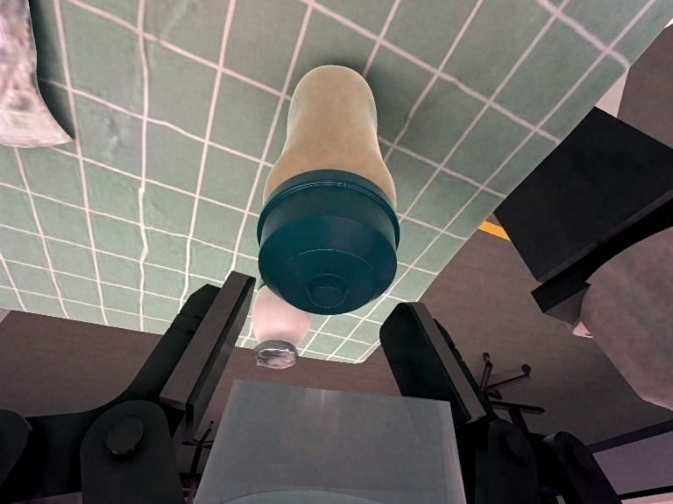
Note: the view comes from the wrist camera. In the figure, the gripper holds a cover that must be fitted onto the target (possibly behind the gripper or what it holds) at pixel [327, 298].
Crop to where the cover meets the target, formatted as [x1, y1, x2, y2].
[150, 154, 500, 504]
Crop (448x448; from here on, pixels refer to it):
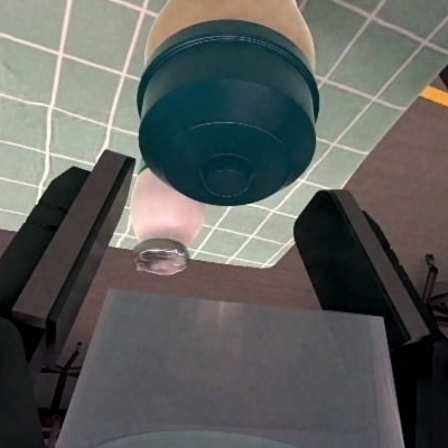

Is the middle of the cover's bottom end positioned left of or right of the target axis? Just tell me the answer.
right

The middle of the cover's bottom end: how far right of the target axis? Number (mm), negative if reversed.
3.3

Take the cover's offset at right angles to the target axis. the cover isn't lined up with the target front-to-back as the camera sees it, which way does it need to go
forward, toward the camera
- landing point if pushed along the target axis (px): (241, 191)
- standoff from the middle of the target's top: 24.7 mm
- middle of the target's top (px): (227, 184)
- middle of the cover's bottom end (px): (243, 302)

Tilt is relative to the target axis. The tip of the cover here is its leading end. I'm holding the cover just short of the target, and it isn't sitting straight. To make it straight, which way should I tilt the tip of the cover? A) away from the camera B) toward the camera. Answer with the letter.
A

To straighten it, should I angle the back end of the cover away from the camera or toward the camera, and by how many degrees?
Toward the camera, 21 degrees

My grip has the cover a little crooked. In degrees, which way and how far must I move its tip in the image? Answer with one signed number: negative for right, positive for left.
6°

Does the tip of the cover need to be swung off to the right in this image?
No.
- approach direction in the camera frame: [-0.01, -0.69, 0.72]
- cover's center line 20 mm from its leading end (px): (232, 439)
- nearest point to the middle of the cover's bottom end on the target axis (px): (225, 296)
